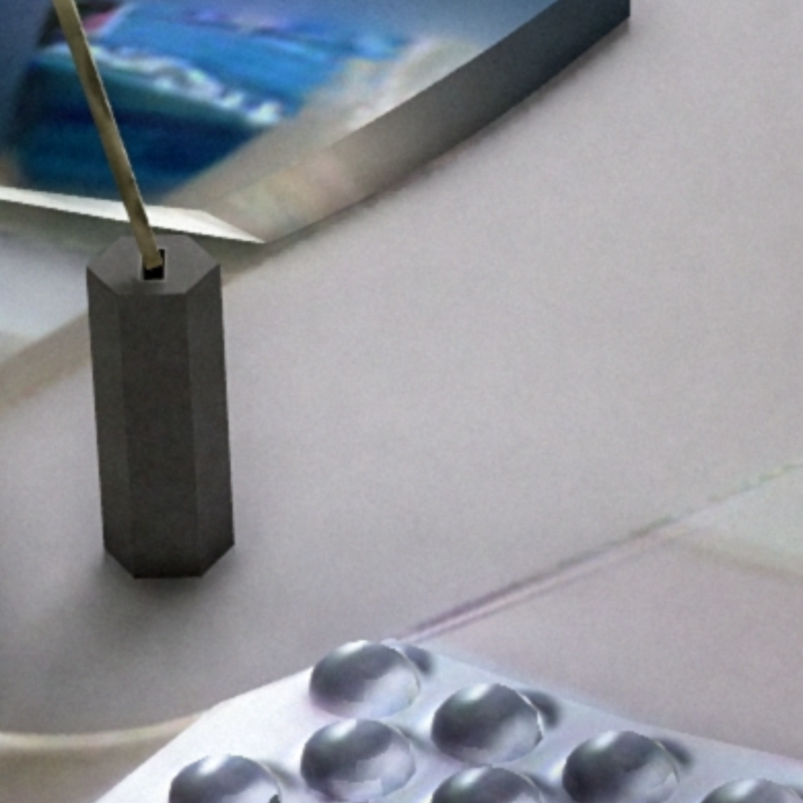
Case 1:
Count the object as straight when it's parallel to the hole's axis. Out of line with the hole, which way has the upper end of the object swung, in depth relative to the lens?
Away from the lens
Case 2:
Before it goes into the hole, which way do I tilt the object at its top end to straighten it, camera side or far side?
Camera side
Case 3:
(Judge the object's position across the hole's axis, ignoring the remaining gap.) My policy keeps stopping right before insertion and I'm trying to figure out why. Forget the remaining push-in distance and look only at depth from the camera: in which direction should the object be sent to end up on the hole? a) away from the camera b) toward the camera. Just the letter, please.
a
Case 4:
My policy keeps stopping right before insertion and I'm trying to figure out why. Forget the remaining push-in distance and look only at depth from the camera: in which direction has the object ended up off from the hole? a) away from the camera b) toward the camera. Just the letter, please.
b
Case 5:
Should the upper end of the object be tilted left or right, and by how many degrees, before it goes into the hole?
Right, 14 degrees
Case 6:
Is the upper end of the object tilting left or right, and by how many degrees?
Left, 14 degrees
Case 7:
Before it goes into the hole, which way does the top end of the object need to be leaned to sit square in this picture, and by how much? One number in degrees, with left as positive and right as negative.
-14°
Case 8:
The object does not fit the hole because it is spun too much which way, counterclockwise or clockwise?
counterclockwise
